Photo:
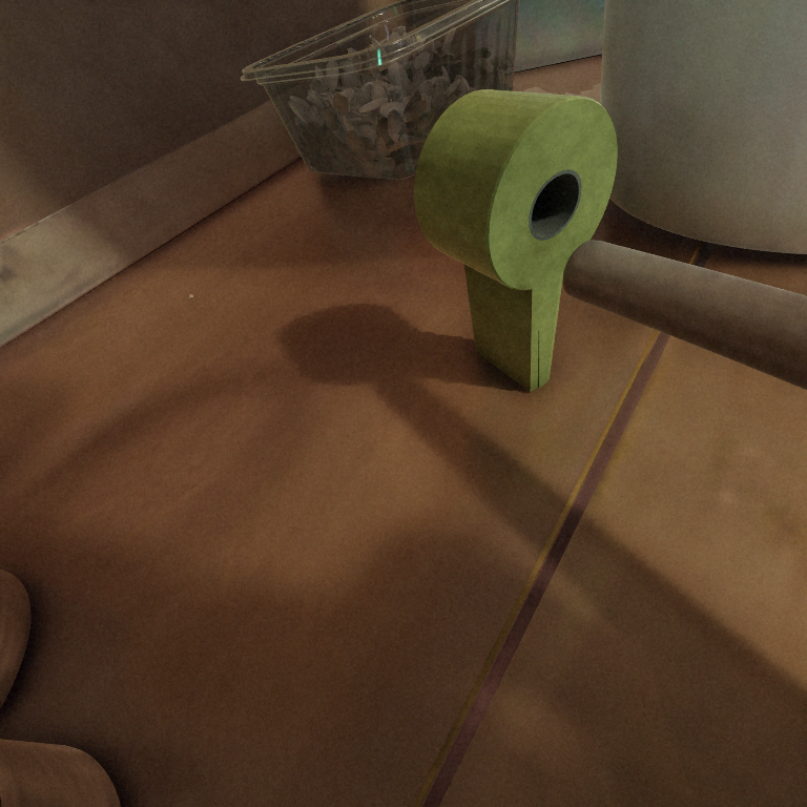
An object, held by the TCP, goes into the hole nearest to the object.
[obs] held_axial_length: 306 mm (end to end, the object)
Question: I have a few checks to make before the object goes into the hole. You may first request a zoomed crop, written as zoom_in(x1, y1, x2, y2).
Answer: zoom_in(450, 80, 760, 390)
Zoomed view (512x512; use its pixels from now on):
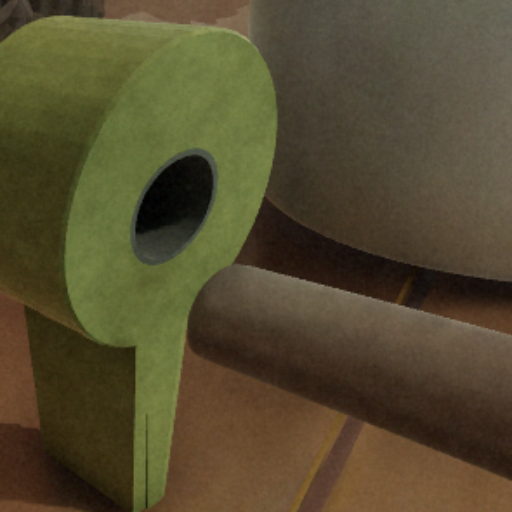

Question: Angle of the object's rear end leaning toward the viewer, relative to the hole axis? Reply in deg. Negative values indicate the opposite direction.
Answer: -2

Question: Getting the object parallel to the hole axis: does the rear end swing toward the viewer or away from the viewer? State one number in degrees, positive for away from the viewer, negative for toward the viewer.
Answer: -2

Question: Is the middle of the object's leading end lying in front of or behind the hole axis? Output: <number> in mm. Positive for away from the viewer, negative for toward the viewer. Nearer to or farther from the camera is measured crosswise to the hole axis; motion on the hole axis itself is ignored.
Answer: 1

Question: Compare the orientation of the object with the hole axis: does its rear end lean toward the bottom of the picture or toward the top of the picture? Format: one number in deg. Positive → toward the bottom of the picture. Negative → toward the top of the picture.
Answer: -3

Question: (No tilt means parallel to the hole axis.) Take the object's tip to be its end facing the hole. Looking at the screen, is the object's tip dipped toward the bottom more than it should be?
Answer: Yes
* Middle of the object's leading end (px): [206, 307]
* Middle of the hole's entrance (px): [174, 208]
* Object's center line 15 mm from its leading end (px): [321, 344]
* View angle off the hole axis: 53°
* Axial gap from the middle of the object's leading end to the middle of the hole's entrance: 10 mm
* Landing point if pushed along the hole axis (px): [145, 282]
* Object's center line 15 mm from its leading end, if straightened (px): [314, 351]
